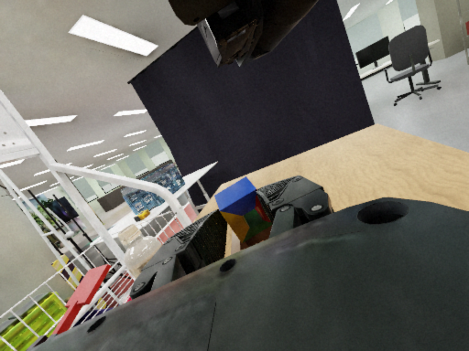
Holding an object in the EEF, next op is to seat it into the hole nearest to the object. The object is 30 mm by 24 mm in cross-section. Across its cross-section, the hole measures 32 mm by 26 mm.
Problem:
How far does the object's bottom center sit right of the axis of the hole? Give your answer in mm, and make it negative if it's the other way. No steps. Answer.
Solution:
0.0
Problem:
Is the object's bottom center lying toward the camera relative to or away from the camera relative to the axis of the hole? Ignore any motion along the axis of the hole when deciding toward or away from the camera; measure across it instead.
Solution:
Away
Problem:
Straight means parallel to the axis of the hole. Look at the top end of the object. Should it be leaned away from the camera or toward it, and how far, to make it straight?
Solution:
Away from the camera, 12.5 degrees
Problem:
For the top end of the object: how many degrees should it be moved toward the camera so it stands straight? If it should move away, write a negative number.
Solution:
-12.5°
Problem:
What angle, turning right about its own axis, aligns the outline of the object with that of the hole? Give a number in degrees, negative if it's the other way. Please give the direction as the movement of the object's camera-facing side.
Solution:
-10.8
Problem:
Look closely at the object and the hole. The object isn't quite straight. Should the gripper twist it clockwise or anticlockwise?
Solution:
clockwise
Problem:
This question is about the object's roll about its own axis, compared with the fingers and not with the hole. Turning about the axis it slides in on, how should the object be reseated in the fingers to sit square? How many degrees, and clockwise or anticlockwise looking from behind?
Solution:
8.8 degrees clockwise
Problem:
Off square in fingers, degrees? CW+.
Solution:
-8.8°
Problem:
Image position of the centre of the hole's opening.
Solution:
[257, 232]
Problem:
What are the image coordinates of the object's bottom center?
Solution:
[253, 224]
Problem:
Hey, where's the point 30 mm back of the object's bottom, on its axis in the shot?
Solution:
[237, 198]
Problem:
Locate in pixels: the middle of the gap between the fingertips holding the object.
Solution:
[241, 204]
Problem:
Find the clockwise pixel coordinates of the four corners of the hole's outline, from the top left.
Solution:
[239, 231], [273, 217], [279, 233], [240, 250]
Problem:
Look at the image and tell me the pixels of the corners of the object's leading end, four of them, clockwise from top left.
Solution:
[234, 225], [263, 207], [275, 223], [241, 243]
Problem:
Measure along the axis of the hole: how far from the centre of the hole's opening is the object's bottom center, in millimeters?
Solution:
5.8 mm
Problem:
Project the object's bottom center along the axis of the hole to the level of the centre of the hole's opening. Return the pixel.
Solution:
[256, 230]
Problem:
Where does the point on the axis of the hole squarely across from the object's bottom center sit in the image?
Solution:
[254, 226]
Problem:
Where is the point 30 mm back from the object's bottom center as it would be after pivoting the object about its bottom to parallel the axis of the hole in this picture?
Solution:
[237, 194]
